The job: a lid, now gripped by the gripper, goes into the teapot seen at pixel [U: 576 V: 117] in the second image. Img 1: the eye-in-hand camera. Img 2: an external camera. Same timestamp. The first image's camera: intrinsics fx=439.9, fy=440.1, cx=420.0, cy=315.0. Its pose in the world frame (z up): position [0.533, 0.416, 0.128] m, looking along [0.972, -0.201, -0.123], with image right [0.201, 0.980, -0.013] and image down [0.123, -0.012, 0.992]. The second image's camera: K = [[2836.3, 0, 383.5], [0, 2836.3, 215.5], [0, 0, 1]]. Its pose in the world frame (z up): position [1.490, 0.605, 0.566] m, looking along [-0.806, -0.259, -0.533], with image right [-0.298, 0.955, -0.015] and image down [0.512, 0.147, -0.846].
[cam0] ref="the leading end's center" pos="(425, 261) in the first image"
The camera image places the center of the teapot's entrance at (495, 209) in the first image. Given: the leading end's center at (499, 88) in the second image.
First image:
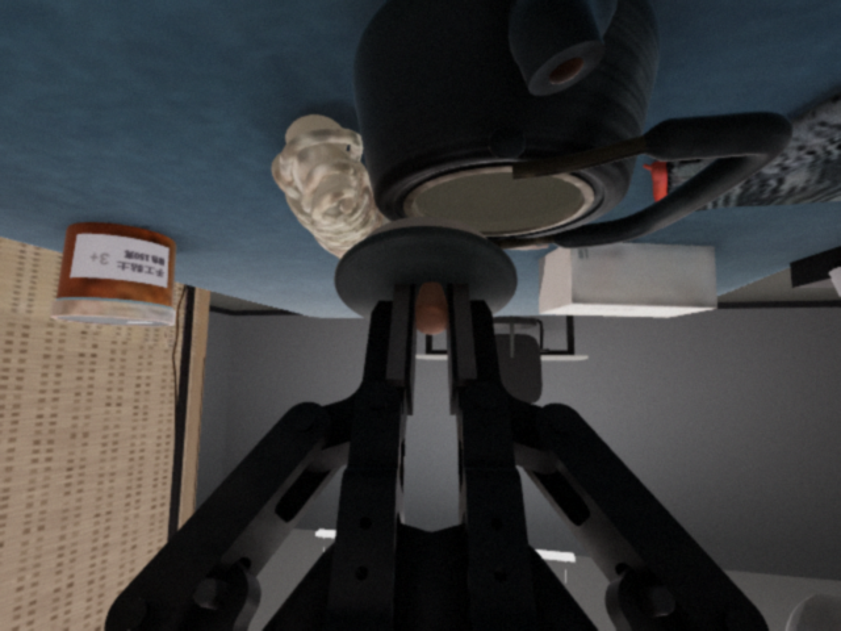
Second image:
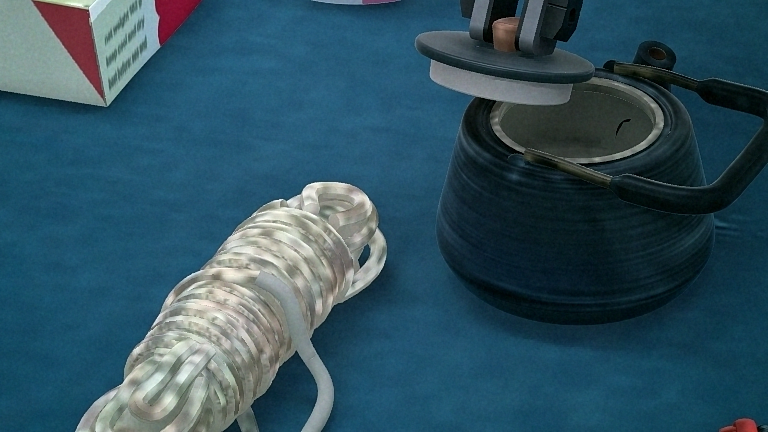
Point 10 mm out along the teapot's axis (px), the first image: (495, 239)
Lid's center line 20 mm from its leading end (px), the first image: (425, 310)
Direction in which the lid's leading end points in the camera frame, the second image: [-0.16, 0.96, 0.23]
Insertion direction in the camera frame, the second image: [0.01, 0.85, 0.53]
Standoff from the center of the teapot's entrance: 0.0135 m
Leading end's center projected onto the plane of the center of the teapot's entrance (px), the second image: (499, 122)
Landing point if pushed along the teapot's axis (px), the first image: (426, 224)

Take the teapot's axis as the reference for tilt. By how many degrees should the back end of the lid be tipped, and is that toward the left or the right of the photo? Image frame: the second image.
9°, toward the left.

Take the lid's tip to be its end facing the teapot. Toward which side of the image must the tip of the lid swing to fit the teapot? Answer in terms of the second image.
Right

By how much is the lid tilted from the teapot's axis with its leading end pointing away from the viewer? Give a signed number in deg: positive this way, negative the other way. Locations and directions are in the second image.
-19

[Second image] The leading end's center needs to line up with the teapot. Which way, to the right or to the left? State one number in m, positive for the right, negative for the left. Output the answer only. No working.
0.0265

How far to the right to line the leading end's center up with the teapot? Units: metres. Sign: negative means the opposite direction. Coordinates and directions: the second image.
0.0265

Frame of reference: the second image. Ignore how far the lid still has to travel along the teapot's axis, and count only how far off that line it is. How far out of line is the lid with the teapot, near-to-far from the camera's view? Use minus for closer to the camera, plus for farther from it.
-4.0 mm

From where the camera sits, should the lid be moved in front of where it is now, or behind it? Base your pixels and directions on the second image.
behind
